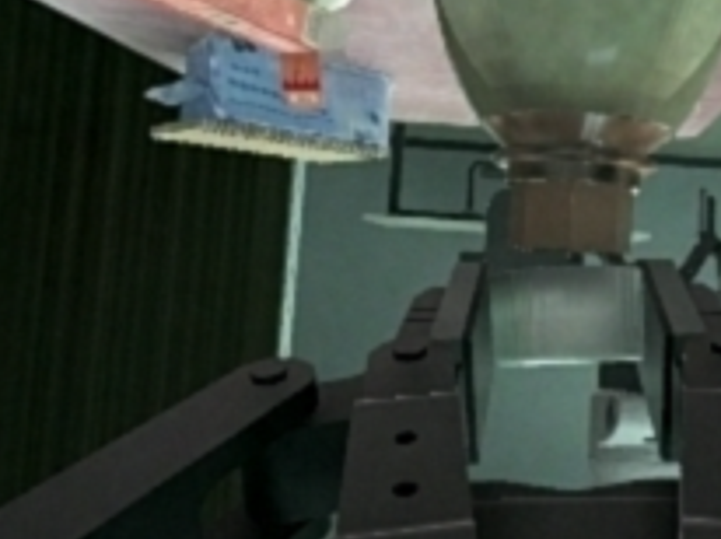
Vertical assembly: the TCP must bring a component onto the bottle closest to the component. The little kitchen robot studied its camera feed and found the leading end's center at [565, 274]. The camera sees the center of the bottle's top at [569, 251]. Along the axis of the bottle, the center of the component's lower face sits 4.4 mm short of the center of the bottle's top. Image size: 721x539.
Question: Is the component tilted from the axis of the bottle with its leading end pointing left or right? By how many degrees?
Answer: 6° left
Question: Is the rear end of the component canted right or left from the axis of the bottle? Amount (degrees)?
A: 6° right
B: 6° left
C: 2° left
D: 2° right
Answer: A
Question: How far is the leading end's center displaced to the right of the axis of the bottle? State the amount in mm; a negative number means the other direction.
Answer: -0.3
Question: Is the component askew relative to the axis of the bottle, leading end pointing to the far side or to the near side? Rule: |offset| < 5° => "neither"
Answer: Far side
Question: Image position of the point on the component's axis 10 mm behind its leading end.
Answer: [568, 327]
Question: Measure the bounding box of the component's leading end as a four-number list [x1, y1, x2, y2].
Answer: [490, 264, 642, 283]
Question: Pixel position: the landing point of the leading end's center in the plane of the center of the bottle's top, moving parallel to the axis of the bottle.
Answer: [567, 251]
